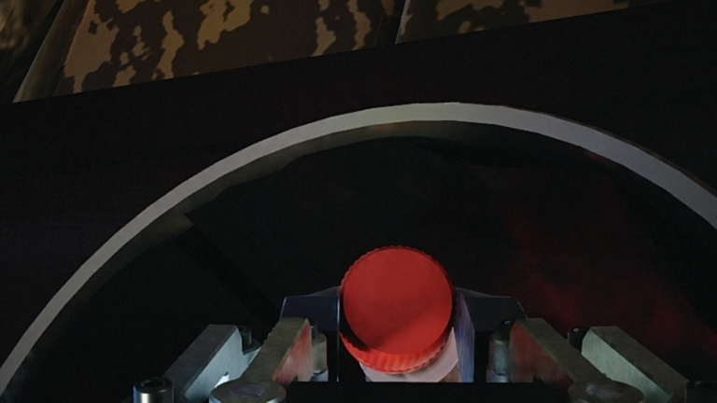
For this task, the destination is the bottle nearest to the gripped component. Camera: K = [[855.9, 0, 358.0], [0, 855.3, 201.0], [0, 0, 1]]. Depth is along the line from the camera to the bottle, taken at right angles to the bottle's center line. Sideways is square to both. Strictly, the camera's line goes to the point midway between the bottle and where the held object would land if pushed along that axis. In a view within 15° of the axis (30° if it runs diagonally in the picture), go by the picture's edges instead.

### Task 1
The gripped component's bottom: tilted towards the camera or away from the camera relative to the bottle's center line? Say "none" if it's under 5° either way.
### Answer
away
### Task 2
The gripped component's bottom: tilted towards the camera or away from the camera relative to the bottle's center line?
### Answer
away
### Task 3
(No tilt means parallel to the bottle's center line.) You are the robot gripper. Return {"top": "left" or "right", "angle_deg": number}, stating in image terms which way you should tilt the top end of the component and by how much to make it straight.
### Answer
{"top": "left", "angle_deg": 11}
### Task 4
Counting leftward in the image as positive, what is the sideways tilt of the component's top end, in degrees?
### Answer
-11°
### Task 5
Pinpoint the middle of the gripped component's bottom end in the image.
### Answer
[393, 317]
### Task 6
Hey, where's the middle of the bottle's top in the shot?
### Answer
[409, 335]
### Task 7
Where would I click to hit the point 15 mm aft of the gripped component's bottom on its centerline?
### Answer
[397, 303]
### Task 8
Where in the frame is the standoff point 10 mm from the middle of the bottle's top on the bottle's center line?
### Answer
[396, 320]
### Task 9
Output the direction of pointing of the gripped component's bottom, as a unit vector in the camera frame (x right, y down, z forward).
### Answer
[-0.02, 0.36, 0.93]
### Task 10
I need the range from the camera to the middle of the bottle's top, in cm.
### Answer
24.3 cm
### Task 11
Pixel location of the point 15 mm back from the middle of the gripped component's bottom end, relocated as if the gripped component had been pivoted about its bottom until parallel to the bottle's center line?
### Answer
[372, 292]
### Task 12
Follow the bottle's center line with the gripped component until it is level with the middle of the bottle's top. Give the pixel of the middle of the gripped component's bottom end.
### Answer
[409, 335]
